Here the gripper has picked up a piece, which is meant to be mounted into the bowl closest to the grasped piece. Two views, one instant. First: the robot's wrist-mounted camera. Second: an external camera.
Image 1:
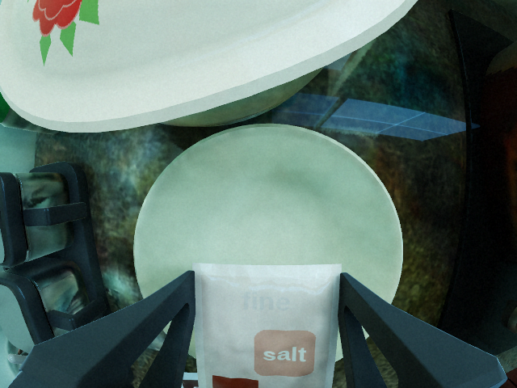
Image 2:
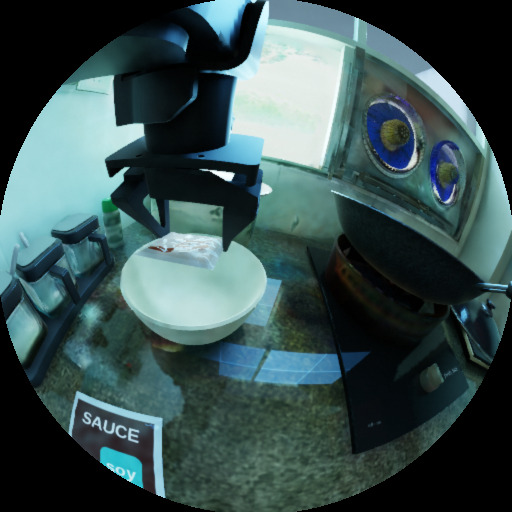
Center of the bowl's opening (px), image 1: (267, 274)
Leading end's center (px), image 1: (265, 341)
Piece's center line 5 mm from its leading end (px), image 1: (265, 345)
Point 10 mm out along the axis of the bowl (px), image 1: (266, 282)
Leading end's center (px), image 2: (185, 246)
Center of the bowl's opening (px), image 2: (192, 265)
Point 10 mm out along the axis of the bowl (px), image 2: (192, 257)
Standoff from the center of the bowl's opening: 33.8 mm
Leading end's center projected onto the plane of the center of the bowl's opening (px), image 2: (187, 276)
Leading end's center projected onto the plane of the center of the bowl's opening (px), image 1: (267, 306)
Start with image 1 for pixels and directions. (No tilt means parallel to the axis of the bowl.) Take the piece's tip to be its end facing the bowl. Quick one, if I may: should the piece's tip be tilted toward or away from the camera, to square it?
Toward
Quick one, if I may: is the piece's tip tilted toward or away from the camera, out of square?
Away
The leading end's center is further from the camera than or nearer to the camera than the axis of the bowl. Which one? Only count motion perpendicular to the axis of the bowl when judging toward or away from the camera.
Further
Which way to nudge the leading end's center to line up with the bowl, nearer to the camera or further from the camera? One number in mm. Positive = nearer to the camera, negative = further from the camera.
19.6
